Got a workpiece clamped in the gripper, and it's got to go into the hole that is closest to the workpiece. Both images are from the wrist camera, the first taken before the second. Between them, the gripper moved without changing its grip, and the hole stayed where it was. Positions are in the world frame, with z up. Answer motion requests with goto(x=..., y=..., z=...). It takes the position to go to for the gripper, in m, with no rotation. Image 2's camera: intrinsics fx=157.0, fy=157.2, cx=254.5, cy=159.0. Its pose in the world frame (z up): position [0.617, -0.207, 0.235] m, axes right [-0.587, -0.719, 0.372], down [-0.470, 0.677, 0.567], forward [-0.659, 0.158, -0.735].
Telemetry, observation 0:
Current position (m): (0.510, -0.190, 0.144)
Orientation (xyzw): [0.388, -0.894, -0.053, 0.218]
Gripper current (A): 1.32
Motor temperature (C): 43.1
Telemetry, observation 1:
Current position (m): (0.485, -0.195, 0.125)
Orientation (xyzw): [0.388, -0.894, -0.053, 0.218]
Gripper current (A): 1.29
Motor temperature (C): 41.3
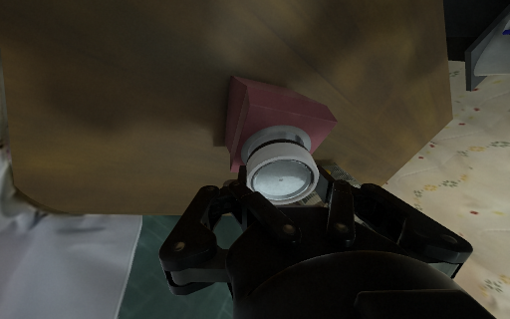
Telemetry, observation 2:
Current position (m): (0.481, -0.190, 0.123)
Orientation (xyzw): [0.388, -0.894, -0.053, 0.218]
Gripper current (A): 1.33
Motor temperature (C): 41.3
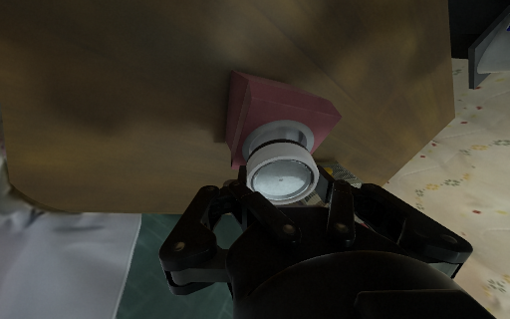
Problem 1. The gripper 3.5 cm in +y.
goto(x=0.481, y=-0.155, z=0.123)
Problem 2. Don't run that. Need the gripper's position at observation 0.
(0.510, -0.190, 0.144)
